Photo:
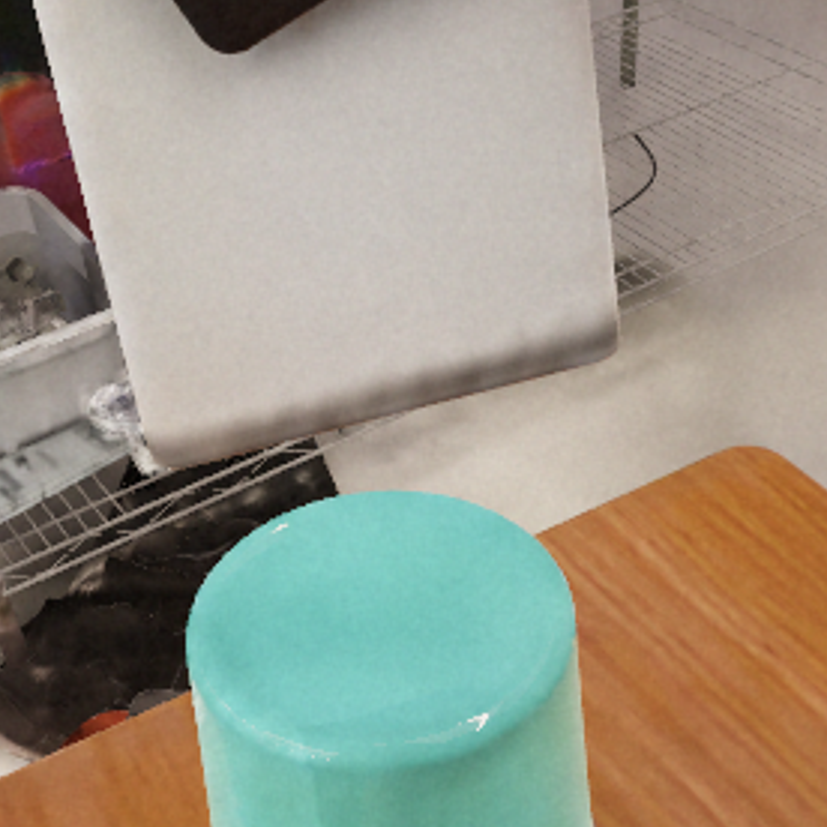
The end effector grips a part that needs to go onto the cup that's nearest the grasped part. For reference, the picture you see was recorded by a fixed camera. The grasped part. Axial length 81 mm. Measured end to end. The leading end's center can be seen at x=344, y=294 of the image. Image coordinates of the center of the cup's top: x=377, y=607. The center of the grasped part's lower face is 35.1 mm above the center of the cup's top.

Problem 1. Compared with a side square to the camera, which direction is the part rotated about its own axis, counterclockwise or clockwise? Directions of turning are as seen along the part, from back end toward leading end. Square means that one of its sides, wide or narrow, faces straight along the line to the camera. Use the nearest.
Counterclockwise
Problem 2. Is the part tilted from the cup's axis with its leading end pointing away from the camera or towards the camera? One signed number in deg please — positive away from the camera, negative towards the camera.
1
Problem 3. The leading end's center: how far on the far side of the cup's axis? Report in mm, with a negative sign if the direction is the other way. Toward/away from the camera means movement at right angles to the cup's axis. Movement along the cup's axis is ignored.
-0.1
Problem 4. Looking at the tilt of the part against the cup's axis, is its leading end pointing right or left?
Right
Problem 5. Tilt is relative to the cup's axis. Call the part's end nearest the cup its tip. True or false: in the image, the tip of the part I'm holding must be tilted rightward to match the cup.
False
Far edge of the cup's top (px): x=363, y=485
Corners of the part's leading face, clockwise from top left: x=111, y=240, x=494, y=146, x=629, y=360, x=156, y=481
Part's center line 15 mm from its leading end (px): x=312, y=116
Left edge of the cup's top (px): x=183, y=629
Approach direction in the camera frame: [0.08, 0.70, 0.71]
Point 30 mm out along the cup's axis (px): x=348, y=347
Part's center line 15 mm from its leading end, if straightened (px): x=324, y=113
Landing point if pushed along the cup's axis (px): x=379, y=608
